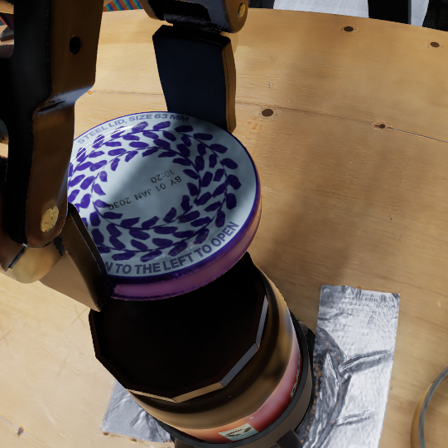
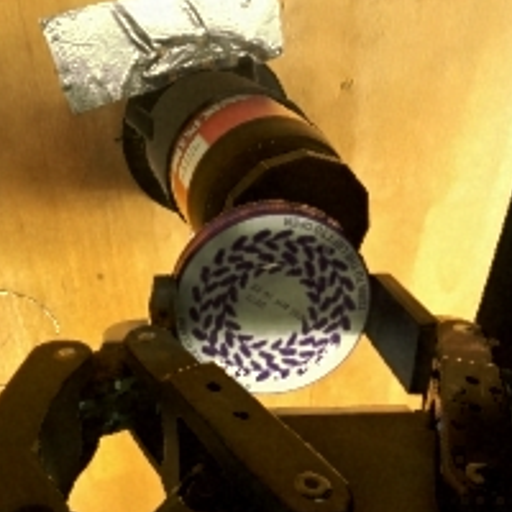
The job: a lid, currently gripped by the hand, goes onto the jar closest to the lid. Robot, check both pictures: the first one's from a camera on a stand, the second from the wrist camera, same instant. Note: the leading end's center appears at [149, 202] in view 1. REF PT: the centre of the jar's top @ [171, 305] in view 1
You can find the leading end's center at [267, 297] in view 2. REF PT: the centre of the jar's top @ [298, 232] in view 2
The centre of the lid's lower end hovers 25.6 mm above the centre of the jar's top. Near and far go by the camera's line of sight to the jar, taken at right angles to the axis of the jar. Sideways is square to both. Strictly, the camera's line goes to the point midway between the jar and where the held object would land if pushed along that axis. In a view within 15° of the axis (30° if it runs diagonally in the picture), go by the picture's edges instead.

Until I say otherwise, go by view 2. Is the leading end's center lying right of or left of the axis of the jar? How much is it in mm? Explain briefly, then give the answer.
Leading end at [267, 297], jar at [298, 232]
Gap along the axis ≈ 25.6 mm
Pushed straight on, it lands at [244, 260]
Its miss has a component of 59.7 px left
Scale that way ≈ 2.66 px/mm
Offset = 59.7 / 2.66 = 22.4 mm
Answer: 22.4 mm left
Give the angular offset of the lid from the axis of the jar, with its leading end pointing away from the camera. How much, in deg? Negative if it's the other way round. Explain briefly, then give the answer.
If it were straight, the lid would be seen about 40° from end-on
It's seen about 27° from end-on
Its rear end leans 40 - 27 = 13° closer to the camera, so its leading end points farther from the camera
Answer: 13
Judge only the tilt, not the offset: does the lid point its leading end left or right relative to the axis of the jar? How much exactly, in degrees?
2 degrees right
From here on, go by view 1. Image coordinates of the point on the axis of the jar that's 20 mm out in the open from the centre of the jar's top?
[149, 279]
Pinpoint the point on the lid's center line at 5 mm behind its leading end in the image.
[146, 191]
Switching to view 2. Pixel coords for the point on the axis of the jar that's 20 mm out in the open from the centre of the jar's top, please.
[321, 258]
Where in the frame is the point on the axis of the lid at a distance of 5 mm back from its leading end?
[270, 303]
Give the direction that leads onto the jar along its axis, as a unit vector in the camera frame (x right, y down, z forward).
[-0.24, -0.48, 0.85]
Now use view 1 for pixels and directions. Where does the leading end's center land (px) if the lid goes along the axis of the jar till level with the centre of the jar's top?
[176, 244]
